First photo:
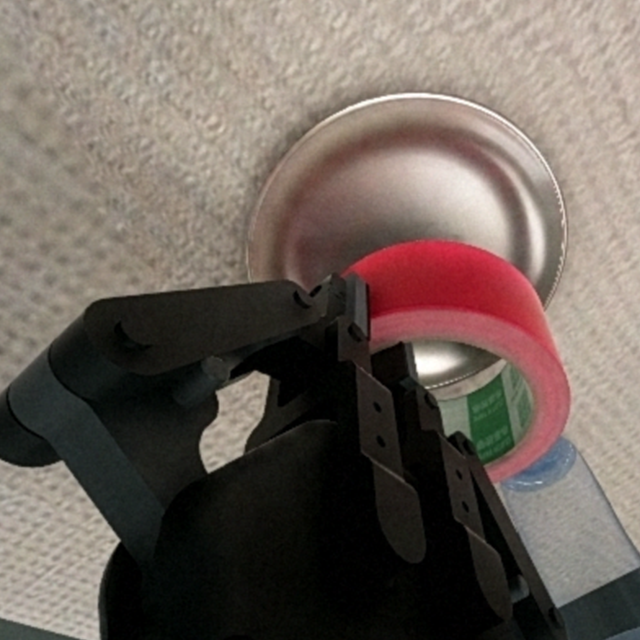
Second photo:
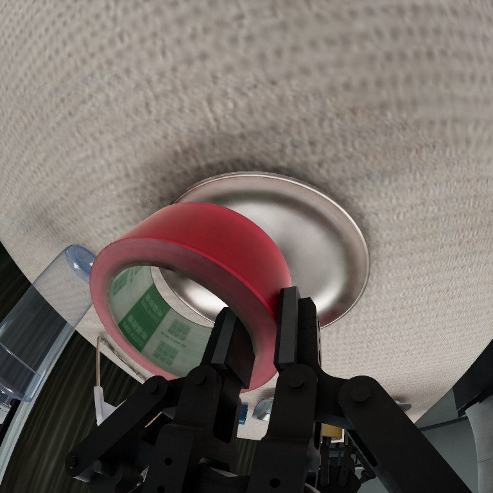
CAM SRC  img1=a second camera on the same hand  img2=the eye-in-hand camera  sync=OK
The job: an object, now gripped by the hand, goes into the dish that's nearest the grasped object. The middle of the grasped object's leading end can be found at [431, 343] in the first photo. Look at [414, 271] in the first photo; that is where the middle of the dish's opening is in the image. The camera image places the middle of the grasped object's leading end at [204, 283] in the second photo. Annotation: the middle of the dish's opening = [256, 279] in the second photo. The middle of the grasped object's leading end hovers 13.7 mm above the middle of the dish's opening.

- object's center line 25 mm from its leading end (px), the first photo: [432, 382]
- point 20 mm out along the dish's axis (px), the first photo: [422, 293]
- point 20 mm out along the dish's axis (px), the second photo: [251, 304]
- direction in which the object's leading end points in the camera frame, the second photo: [0.21, -0.45, 0.87]
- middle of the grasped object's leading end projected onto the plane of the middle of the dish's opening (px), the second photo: [211, 268]
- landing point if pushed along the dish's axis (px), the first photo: [425, 326]

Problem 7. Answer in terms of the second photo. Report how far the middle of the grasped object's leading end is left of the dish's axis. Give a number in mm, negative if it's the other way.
29

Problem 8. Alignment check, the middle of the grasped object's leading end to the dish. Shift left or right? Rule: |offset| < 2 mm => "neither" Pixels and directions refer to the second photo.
right

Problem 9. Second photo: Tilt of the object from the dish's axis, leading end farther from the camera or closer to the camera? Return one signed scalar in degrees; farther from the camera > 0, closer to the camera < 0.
10

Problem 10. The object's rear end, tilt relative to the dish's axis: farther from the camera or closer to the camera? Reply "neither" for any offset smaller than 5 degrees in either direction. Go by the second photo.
closer

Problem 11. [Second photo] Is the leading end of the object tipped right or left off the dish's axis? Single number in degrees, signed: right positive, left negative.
4

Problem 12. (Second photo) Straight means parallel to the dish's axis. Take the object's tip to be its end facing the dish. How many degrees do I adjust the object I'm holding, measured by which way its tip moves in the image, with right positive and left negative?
-4°

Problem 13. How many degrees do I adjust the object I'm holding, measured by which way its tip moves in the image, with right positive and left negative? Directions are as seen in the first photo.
-11°

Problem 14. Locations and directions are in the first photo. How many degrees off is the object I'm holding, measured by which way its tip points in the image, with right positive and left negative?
11°

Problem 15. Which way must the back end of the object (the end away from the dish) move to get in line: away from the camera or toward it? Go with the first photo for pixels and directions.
Toward it

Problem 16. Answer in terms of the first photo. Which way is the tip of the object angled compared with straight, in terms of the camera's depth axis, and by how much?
Toward the camera, 2°
